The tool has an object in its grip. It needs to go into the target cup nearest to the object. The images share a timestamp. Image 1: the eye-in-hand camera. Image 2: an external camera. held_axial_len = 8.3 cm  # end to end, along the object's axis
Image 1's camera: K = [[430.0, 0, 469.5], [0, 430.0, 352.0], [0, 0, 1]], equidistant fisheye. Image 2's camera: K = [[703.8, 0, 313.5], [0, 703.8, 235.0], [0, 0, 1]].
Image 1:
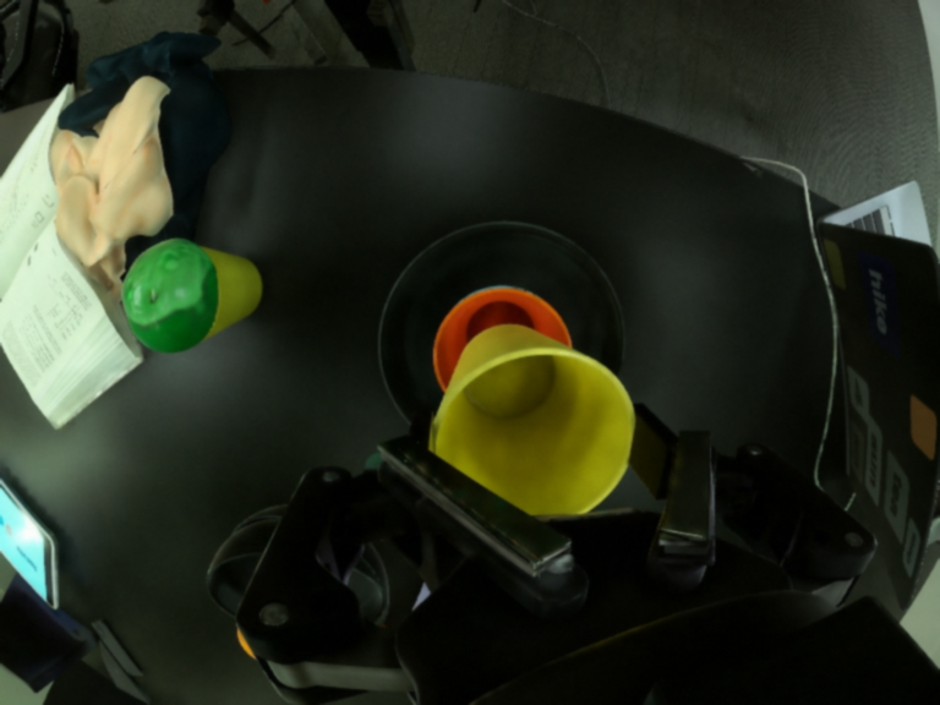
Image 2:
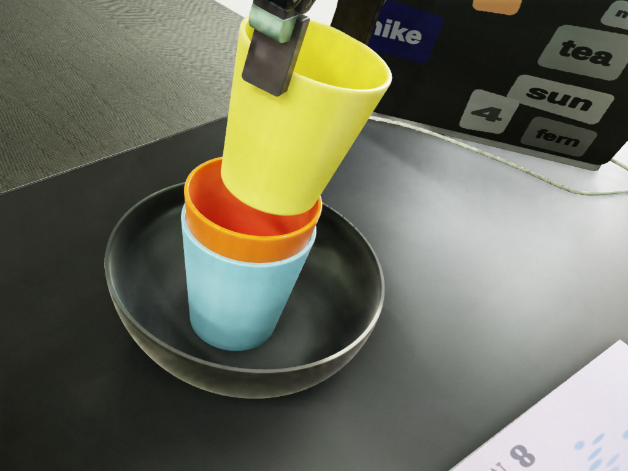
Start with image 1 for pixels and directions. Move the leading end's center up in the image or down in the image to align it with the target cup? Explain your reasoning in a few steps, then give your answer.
Leading end at [507, 372], target cup at [503, 358]
Gap along the axis ≈ 7.5 mm
Pushed straight in, it lands at [507, 369]
Its miss has a component of 11.1 px down in the image
Scale that way ≈ 1.75 px/mm
Offset = 11.1 / 1.75 = 6.3 mm
So: up
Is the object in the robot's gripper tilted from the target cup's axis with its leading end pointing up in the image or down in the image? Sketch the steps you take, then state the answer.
Leading end at [507, 372]
50 mm back along its center line: [522, 412]
If it were straight, that would be at [511, 401]
The difference has a component of 11.0 px down in the image
At about 2.2 px/mm, that's 11.0 / 2.2 = 5.0 mm
Its back end leans asin(5.0 / 50) = 6° that way, so its leading end points up in the image
So: up
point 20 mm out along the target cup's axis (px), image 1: [503, 366]
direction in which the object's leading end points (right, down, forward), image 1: [-0.05, -0.30, 0.95]
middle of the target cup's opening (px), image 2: [254, 193]
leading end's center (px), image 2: [268, 186]
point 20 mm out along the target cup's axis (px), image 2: [259, 164]
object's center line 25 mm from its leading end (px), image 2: [282, 148]
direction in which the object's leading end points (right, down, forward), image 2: [-0.33, 0.76, 0.57]
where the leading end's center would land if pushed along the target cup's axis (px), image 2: [266, 196]
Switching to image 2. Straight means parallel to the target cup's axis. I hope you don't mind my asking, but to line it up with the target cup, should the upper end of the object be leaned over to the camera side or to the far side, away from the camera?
Camera side
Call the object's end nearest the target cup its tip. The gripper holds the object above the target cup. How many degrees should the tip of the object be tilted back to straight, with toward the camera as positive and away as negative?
-2°
